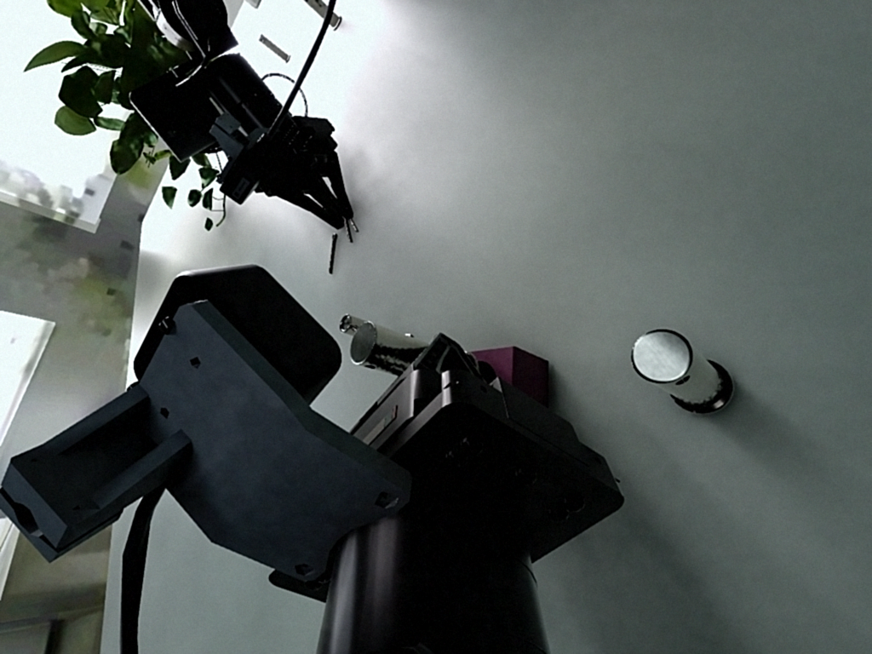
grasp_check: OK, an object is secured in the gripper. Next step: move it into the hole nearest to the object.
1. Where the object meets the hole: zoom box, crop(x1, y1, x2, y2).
crop(370, 260, 610, 500)
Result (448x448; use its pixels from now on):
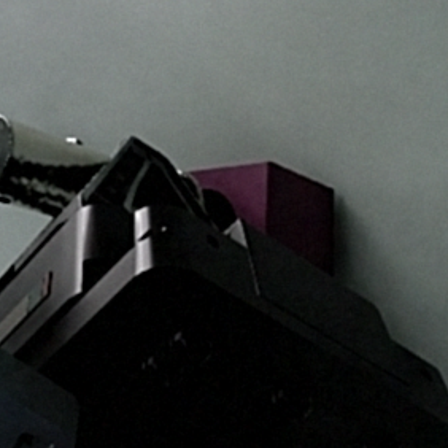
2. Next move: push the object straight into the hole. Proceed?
No. Swing the object's rear end 5° nearer to the camera, pivoting on its leading end. Shift the object 2.7 mm toward the bottom of the picture. Then guide it straight in.
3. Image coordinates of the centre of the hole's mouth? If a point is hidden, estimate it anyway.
(200, 231)
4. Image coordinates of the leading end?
(172, 214)
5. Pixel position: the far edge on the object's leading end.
(143, 206)
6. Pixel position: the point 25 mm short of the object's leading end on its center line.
(109, 194)
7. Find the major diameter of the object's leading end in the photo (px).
88
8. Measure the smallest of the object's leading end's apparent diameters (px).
61
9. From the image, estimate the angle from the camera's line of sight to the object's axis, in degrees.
46
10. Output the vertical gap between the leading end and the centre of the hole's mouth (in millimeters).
14.2
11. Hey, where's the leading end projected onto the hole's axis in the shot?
(170, 223)
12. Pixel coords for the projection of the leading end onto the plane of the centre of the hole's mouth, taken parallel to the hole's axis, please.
(201, 223)
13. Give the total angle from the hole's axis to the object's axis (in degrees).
5
